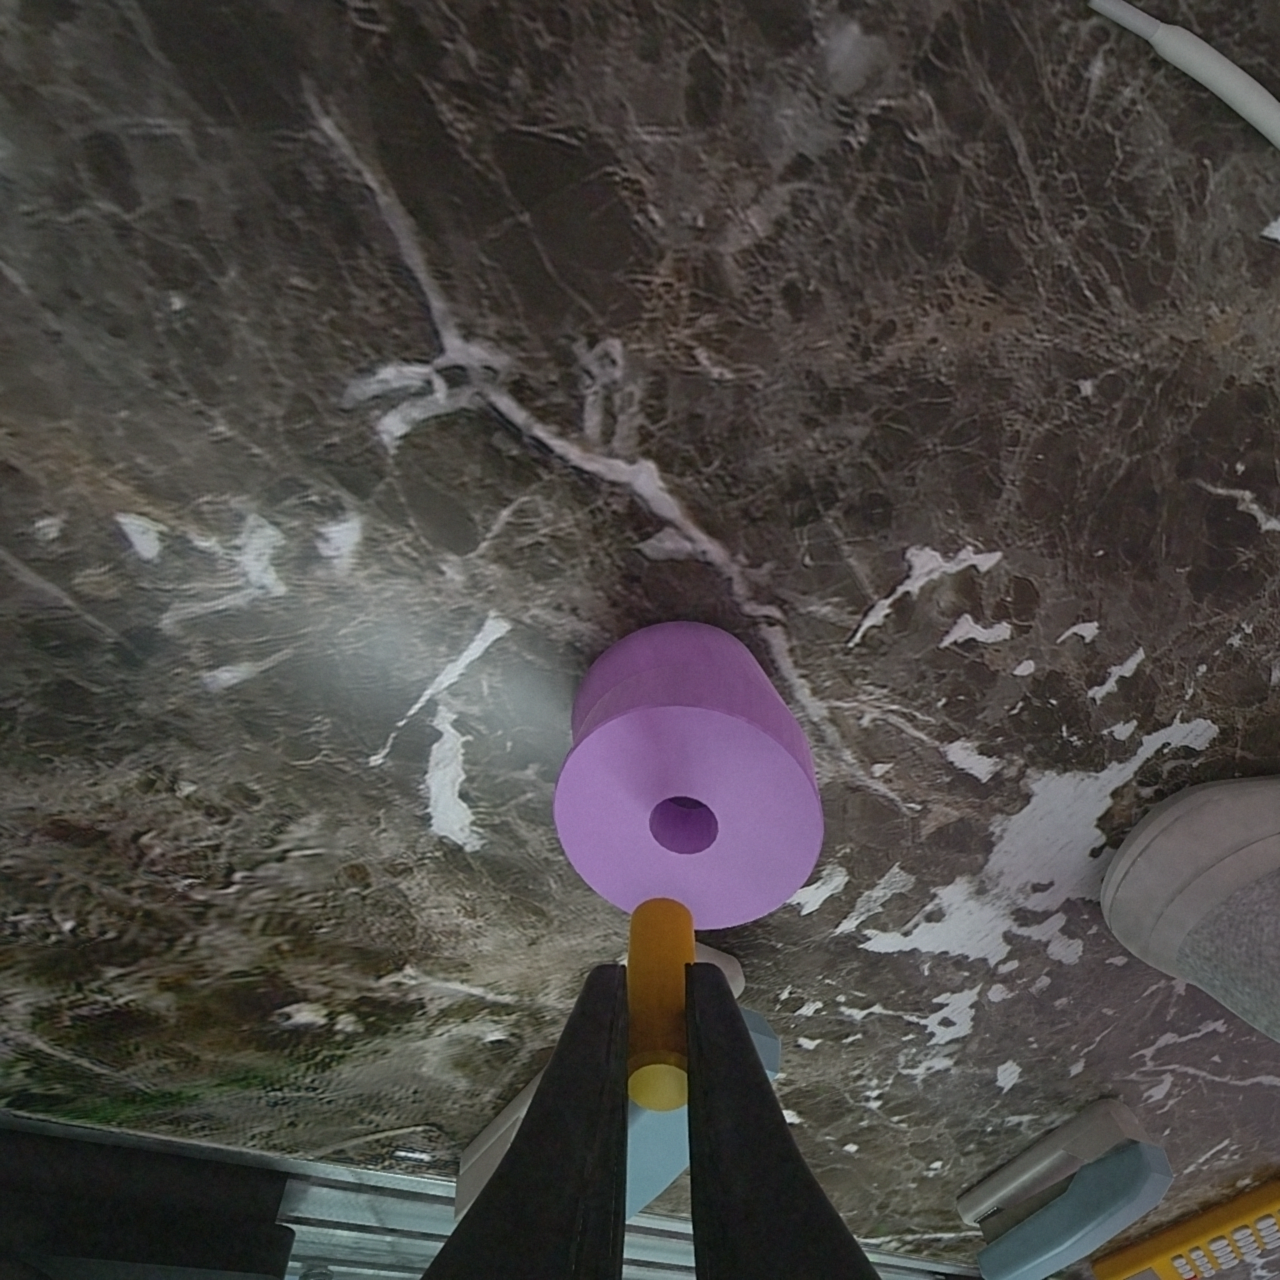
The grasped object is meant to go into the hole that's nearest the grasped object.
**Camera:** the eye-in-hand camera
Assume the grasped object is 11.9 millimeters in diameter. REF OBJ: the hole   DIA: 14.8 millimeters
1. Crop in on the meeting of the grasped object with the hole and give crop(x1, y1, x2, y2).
crop(380, 670, 910, 1200)
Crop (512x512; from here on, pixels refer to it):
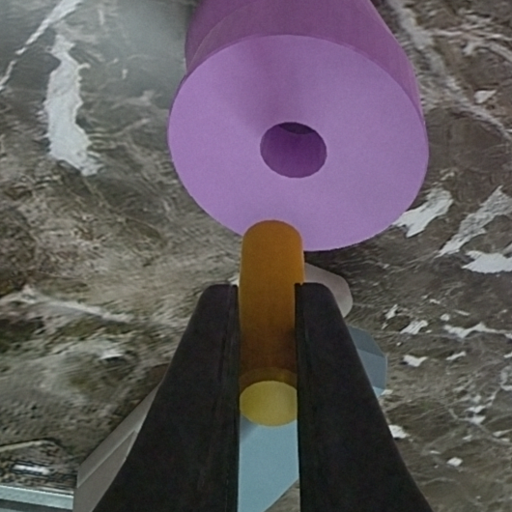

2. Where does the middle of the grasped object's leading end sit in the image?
(272, 239)

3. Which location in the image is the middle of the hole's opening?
(293, 150)

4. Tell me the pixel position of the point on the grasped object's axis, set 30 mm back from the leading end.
(271, 390)

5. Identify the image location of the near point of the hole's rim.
(297, 122)

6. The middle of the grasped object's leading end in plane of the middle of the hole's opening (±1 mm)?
No

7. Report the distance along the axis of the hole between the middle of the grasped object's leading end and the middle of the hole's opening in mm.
18.2 mm

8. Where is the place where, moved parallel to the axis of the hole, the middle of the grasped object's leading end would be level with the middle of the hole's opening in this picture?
(282, 178)

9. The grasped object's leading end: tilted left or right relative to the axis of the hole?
Left

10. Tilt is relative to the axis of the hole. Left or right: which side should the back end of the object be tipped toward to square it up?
Left

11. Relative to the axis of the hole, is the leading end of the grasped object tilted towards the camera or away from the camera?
Away

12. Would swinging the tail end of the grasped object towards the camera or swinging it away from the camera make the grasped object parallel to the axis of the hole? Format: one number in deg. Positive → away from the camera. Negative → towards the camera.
2

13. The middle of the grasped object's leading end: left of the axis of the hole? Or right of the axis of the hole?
Left

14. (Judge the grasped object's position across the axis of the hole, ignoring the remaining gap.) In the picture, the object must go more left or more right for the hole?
More right

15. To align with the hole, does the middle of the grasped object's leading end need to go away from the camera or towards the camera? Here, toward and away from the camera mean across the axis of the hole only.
Towards

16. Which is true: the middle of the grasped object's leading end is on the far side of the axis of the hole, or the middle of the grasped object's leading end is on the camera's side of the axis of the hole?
Far side

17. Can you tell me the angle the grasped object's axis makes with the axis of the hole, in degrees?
7°
